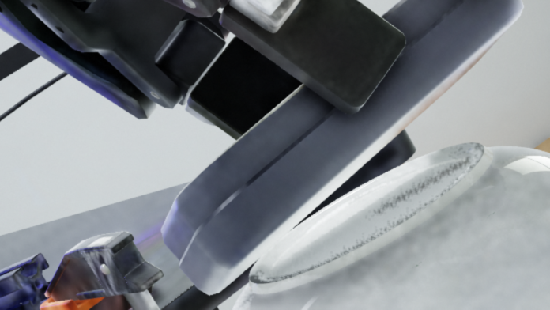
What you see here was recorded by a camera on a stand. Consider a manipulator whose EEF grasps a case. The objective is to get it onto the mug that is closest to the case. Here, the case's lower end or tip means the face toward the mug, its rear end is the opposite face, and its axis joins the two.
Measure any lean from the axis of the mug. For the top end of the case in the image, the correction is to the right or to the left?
right
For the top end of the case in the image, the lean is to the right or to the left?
left
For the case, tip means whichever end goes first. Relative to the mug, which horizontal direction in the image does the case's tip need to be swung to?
Left
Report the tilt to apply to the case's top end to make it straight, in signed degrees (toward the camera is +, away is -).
+12°
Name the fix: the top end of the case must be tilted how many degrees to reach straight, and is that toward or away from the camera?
12 degrees toward the camera
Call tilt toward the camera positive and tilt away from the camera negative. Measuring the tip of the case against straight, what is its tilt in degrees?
+12°
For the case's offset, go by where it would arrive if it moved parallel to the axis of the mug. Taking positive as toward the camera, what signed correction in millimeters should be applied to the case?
-7.8 mm
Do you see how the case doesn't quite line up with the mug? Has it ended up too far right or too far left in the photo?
It's ended up too far right.
